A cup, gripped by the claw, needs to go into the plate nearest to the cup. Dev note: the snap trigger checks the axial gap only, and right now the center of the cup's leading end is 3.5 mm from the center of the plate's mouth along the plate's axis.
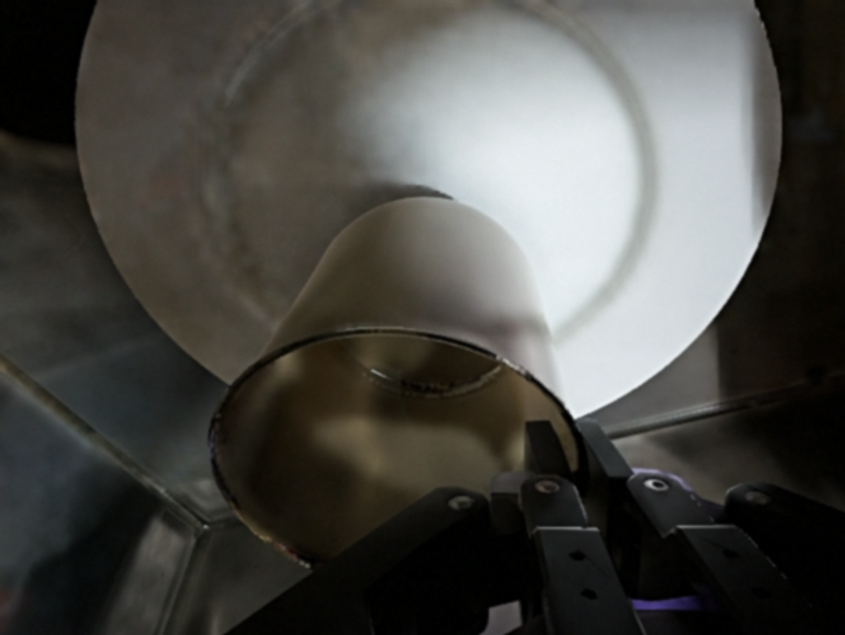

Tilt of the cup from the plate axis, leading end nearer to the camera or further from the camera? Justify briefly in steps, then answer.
If it were straight, the cup would be seen about 38° from end-on
It's seen about 34° from end-on
Its back end leans 38 - 34 = 4° nearer to the camera, so its leading end points further from the camera
So: further
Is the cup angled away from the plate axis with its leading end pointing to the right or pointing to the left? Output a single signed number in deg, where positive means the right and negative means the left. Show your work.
Leading end at (429, 301)
50 mm back along its center line: (423, 395)
If it were straight, that would be at (425, 405)
The difference has a component of 1.8 px to the left
At about 3.4 px/mm, that's 1.8 / 3.4 = 0.5 mm
Its back end leans asin(0.5 / 50) = 1° that way, so its leading end points to the right
So: 1
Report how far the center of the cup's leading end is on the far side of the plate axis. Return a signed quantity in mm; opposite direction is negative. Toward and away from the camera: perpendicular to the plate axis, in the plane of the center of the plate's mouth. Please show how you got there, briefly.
Leading end at (429, 301), plate at (425, 245)
Gap along the axis ≈ 3.5 mm
Pushed straight in, it lands at (429, 295)
Its miss has a component of 49.8 px further from the camera
Scale that way ≈ 2.33 px/mm
Offset = 49.8 / 2.33 = 21.4 mm
So: 21.4
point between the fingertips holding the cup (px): (558, 454)
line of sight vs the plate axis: 33°
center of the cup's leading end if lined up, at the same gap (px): (425, 250)
